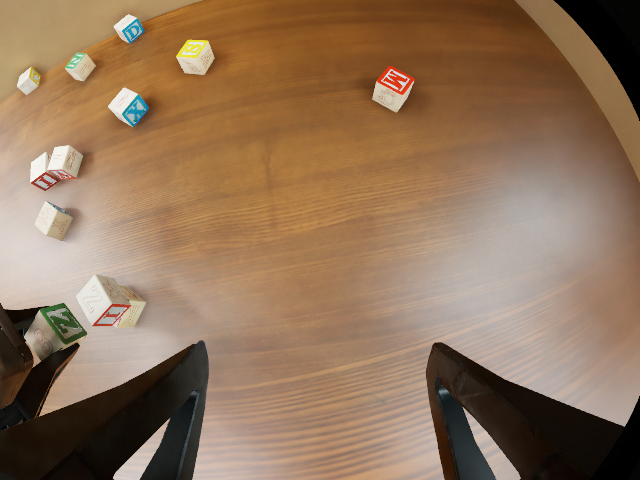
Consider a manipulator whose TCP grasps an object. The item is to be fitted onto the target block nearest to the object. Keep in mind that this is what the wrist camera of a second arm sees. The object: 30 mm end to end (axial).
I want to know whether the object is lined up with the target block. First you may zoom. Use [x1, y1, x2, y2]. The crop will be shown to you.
[0, 240, 200, 440]
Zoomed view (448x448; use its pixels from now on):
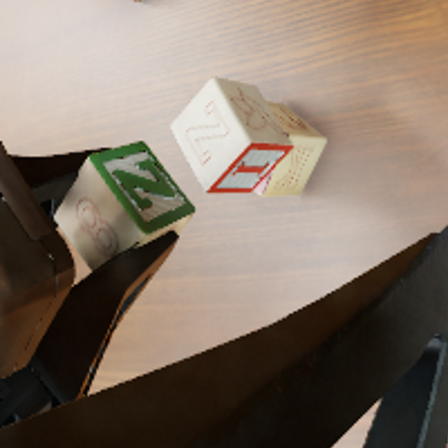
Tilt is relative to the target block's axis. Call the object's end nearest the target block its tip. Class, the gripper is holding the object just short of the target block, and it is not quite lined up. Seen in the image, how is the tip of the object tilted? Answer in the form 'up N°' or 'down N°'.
up 12°
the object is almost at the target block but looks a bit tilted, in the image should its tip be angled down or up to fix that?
its tip should be angled down.
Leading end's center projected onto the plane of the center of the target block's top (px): (193, 201)
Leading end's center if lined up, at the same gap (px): (165, 130)
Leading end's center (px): (150, 202)
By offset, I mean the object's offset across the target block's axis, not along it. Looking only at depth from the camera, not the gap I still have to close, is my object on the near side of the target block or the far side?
It's on the far side.
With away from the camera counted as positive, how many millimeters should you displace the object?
-8.4 mm
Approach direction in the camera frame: [0.00, 0.22, 0.98]
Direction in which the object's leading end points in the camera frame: [-0.13, 0.01, 0.99]
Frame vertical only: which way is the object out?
Toward the bottom
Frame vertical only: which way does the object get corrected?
Toward the top
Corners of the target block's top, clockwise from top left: (212, 75), (251, 143), (205, 194), (167, 126)
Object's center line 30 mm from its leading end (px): (96, 225)
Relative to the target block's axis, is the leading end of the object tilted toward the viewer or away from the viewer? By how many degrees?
Away, 7 degrees
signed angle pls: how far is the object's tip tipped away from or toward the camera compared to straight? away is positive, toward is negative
+7°
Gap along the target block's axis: 23.4 mm
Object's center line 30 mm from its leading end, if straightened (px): (86, 202)
